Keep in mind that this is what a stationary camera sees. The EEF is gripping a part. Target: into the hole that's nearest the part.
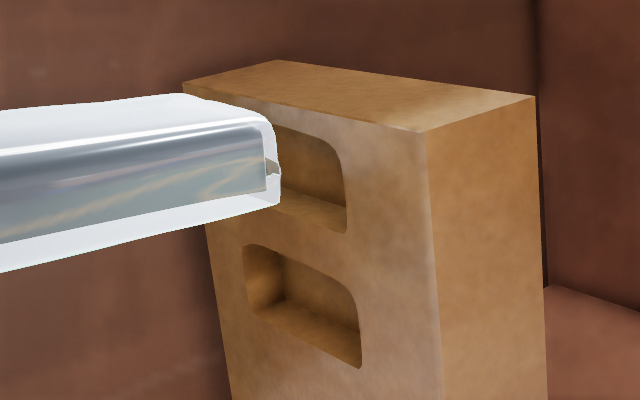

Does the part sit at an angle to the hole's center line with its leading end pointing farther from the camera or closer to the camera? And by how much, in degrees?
Farther, 2.5°
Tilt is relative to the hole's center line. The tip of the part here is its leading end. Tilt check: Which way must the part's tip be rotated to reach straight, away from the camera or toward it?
The tip must be rotated 2.5° toward the camera.
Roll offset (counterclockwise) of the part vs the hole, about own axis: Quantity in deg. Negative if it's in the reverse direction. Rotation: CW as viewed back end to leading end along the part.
-0.2
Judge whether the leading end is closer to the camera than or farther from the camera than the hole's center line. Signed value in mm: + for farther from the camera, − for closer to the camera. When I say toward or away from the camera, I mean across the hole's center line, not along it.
+1.9
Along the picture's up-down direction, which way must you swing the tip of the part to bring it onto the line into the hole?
Upward
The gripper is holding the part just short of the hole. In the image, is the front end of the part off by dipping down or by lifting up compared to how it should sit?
down
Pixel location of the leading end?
[219, 143]
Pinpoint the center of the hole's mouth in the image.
[280, 169]
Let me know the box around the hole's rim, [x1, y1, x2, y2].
[223, 117, 347, 232]
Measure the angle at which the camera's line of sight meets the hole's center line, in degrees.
59.1°
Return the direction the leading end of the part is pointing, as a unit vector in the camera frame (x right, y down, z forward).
[0.79, -0.21, 0.58]
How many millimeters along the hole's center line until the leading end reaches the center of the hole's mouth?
13.5 mm
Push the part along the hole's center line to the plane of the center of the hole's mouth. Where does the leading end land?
[264, 130]
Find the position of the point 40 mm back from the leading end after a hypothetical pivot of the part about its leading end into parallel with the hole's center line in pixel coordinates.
[69, 186]
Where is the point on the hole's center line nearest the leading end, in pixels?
[235, 183]
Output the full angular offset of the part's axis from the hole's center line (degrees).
4.1°
